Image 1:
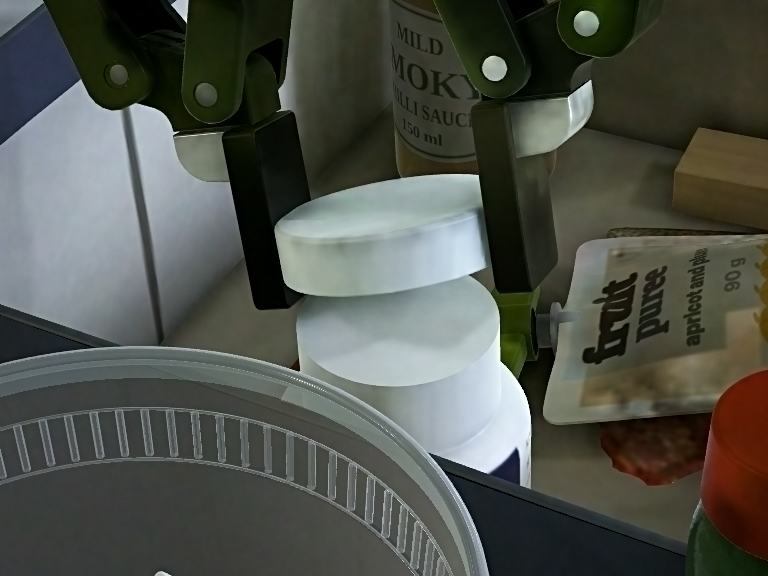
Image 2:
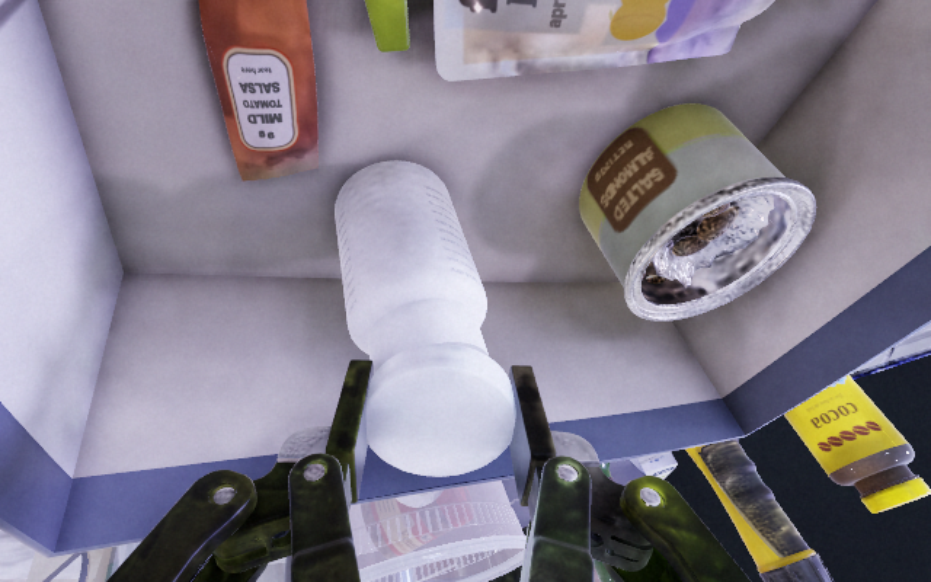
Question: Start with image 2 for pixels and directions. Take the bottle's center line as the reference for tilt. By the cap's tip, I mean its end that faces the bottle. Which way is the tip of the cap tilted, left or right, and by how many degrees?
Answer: Right, 10 degrees
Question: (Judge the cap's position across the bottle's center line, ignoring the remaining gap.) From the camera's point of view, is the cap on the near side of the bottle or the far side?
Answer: The near side.
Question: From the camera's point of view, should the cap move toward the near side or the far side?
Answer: Toward the far side.
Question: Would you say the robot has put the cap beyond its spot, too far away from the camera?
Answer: No
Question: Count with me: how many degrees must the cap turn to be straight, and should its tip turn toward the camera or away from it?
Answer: 20 degrees, toward the camera.
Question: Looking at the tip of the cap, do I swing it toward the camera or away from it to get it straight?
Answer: Toward
